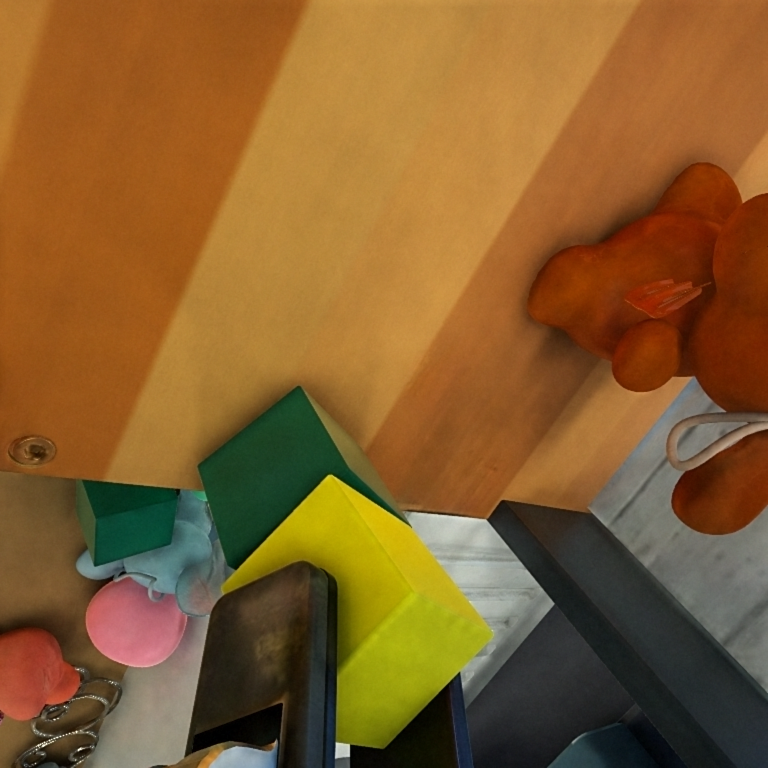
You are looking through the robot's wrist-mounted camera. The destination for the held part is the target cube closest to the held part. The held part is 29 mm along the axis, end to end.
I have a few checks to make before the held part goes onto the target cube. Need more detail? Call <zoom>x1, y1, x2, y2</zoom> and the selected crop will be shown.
<zoom>120, 408, 480, 768</zoom>
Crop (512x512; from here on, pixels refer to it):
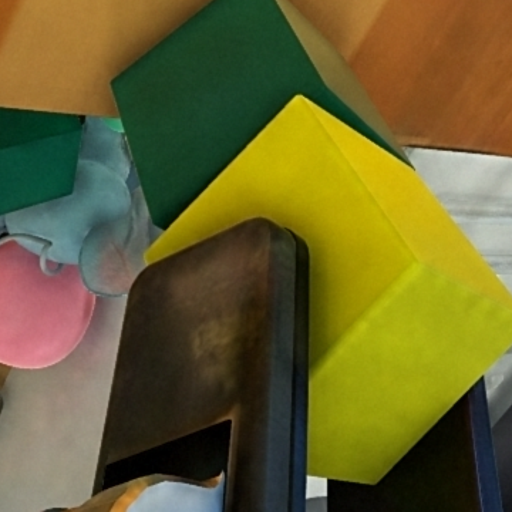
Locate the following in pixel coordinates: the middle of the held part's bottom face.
(288, 207)
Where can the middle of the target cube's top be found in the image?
(296, 197)
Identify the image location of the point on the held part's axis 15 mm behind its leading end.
(337, 290)
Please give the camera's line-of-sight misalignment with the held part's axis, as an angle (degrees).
52
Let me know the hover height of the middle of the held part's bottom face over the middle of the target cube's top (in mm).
1.9
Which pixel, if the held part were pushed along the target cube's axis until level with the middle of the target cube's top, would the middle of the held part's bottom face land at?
(283, 197)
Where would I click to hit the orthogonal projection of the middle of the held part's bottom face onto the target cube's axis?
(300, 207)
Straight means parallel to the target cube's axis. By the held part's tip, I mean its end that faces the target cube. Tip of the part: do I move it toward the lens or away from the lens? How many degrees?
Toward the lens, 2°
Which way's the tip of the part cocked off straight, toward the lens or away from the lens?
Away
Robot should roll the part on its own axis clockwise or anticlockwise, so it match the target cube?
clockwise
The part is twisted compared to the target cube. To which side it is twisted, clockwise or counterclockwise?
Counterclockwise
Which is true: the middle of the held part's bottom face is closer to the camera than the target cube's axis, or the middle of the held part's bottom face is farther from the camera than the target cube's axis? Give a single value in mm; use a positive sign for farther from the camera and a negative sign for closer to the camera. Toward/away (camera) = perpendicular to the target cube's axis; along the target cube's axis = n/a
-1.6
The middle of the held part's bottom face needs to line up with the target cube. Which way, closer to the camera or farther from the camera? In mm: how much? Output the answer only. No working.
1.6 mm farther
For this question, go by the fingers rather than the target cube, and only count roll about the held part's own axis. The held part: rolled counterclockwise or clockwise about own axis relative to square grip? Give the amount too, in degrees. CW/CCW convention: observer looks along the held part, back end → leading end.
3° counterclockwise
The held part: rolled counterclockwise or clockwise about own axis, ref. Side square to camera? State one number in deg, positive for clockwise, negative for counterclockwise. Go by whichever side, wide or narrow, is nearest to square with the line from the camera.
-21
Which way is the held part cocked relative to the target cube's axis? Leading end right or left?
left
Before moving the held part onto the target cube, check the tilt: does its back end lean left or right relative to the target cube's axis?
right
